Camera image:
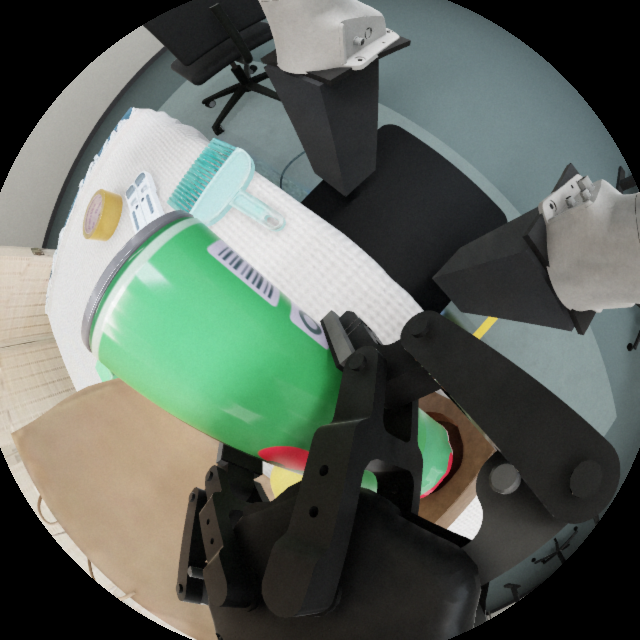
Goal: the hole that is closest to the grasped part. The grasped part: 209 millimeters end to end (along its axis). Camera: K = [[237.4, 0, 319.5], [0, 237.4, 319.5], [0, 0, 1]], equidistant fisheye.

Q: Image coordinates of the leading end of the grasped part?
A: [410, 458]
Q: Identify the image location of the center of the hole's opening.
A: [420, 453]
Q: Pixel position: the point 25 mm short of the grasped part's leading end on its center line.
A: [396, 451]
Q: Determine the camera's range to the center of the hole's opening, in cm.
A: 20.7 cm
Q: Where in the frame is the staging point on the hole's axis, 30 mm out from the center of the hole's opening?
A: [403, 443]
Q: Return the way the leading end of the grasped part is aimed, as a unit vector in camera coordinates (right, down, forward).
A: [0.69, 0.60, 0.41]
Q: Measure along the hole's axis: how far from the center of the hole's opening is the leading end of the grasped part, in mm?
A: 4.9 mm
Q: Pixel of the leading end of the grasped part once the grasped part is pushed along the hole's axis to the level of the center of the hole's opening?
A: [413, 459]
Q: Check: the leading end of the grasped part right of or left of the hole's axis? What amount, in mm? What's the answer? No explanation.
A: 7.2 mm left
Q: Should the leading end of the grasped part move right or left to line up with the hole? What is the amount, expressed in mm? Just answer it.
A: 7.2 mm right
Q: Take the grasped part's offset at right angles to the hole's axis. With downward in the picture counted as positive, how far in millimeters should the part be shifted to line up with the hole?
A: -2.7 mm
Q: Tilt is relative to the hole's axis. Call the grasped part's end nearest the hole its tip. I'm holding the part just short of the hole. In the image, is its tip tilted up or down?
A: Up
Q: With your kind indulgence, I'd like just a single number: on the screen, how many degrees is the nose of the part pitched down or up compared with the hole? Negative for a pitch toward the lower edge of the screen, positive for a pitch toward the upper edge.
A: +2°
